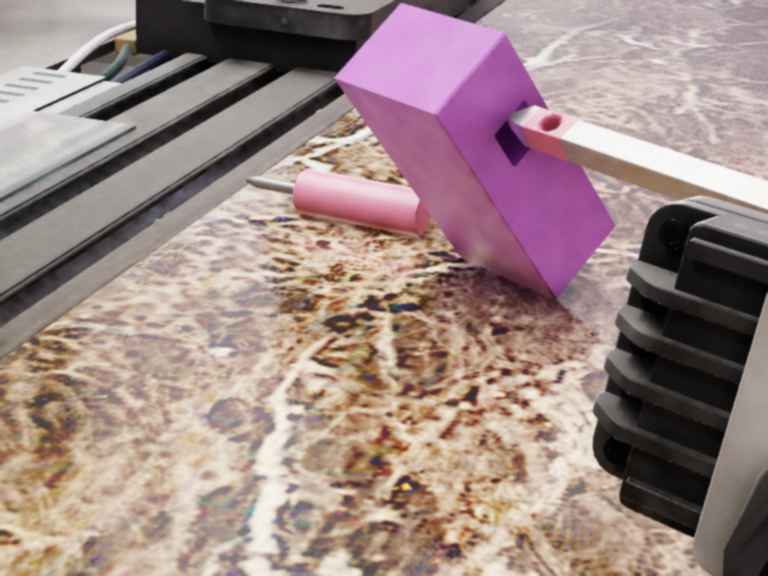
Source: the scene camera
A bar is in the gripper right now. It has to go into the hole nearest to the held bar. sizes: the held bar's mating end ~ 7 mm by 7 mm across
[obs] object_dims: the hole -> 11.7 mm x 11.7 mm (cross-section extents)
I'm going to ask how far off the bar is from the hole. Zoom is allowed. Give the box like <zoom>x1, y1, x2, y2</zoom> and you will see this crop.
<zoom>440, 10, 630, 200</zoom>
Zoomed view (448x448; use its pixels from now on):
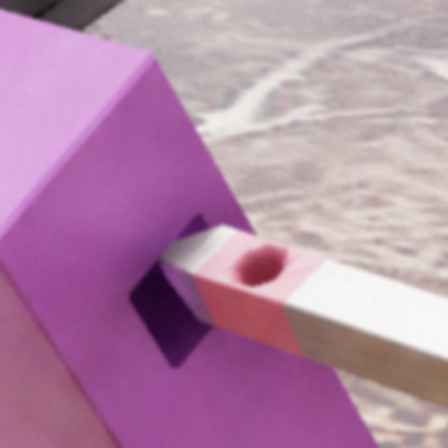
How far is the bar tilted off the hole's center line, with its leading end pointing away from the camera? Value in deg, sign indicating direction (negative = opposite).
0
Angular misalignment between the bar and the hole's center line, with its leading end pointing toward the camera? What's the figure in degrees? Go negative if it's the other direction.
0
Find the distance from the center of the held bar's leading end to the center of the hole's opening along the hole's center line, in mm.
0
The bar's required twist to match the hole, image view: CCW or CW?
CCW
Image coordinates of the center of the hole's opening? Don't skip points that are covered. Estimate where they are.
x=187, y=292
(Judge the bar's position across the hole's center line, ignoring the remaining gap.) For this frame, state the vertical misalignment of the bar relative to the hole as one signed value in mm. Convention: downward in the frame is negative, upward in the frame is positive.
+3 mm
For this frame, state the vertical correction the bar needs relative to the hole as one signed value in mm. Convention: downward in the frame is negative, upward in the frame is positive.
-3 mm
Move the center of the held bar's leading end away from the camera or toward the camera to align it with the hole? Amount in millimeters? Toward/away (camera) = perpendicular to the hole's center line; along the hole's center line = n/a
5 mm away
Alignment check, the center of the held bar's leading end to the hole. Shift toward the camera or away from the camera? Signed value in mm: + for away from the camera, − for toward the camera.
5
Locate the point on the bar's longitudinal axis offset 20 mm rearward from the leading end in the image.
x=316, y=308
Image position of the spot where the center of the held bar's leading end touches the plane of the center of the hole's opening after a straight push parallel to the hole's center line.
x=166, y=257
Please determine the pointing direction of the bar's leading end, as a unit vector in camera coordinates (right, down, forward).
[-0.64, -0.32, 0.70]
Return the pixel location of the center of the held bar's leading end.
x=169, y=258
